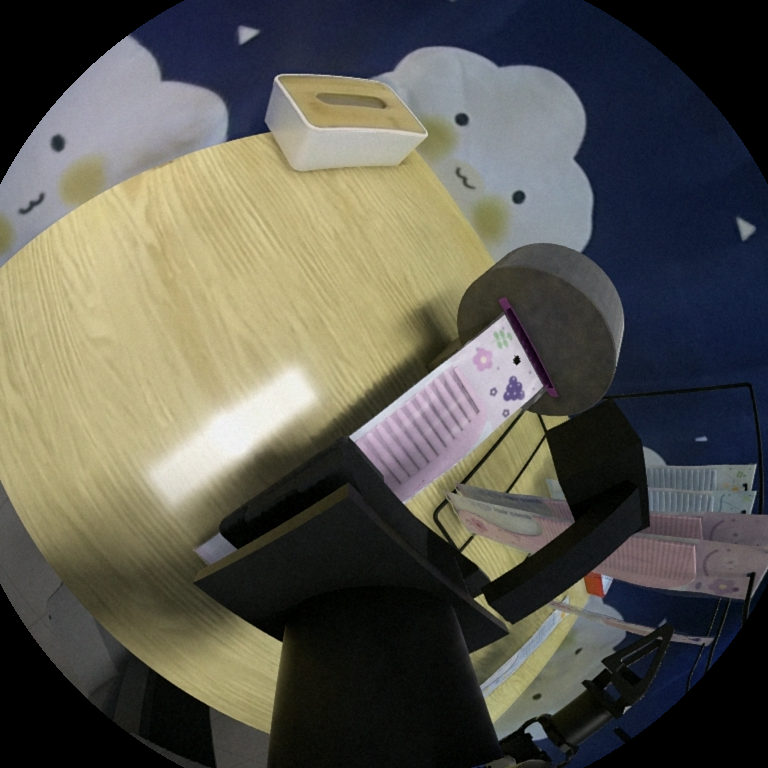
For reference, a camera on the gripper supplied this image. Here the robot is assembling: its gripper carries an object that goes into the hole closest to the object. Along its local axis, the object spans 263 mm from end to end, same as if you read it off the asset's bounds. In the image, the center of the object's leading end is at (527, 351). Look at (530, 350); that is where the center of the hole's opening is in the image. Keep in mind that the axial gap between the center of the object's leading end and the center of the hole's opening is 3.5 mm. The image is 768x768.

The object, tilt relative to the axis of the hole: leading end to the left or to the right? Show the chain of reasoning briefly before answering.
Leading end at (527, 351)
50 mm back along its center line: (476, 398)
If it were straight, that would be at (494, 399)
The difference has a component of 16.3 px to the left
At about 1.66 px/mm, that's 16.3 / 1.66 = 9.8 mm
Its back end leans asin(9.8 / 50) = 11° that way, so its leading end points to the right
Final answer: Right
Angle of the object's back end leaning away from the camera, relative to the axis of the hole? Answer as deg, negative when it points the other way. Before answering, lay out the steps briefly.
If it were straight, the object would be seen about 41° from end-on
It's seen about 59° from end-on
Its back end leans 59 - 41 = 18° further from the camera, so its leading end points nearer to the camera
Final answer: 18
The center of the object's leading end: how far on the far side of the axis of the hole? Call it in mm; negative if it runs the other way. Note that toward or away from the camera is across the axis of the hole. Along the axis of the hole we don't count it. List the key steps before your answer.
Leading end at (527, 351), hole at (530, 350)
Gap along the axis ≈ 3.5 mm
Pushed straight in, it lands at (529, 348)
Its miss has a component of 0.7 px nearer to the camera
Scale that way ≈ 1.1 px/mm
Offset = 0.7 / 1.1 = 0.6 mm
Final answer: -0.6
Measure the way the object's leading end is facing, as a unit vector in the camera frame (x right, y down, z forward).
[0.78, -0.61, 0.10]
